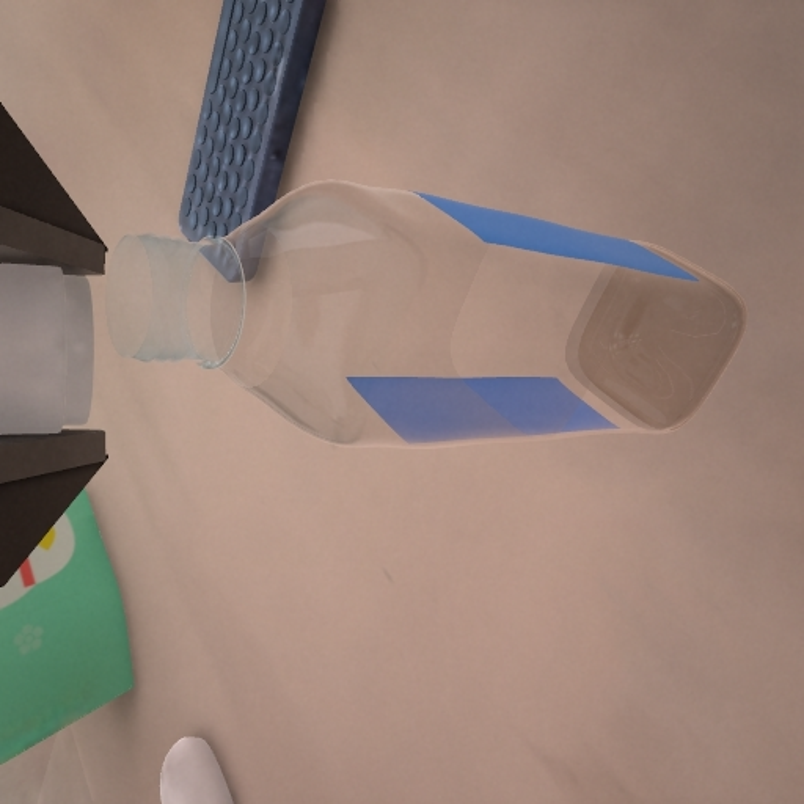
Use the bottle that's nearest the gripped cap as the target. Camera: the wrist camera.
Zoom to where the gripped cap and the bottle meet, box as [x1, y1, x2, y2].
[0, 100, 450, 550]
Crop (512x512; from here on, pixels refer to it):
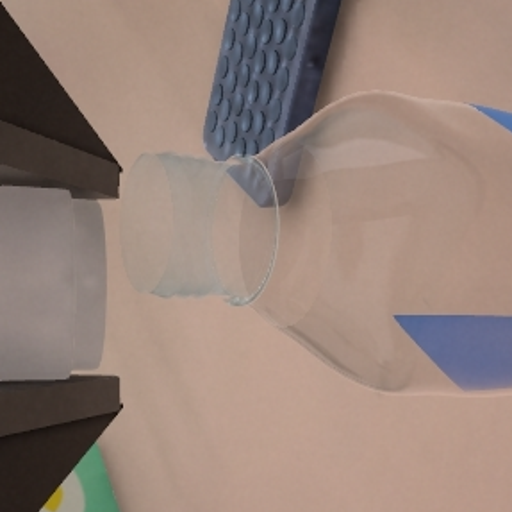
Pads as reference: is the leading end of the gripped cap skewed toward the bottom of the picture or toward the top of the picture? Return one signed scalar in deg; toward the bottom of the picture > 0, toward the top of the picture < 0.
0
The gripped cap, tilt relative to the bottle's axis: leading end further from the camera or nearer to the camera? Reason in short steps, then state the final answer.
Leading end at (97, 285)
10 mm back along its center line: (33, 283)
If it were straight, that would be at (35, 284)
The difference has a component of 3.7 px further from the camera
At about 1.71 px/mm, that's 3.7 / 1.71 = 2.2 mm
Its rear end leans asin(2.2 / 10) = 13° that way, so its leading end points nearer to the camera
Answer: nearer
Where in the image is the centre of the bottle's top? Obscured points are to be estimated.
(156, 224)
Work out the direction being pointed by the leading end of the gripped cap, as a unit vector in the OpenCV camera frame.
[0.88, 0.00, 0.47]
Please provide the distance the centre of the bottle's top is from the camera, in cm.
16.6 cm
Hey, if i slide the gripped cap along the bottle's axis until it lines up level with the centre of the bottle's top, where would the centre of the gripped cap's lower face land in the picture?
(157, 287)
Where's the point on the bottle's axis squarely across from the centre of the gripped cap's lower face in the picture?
(96, 220)
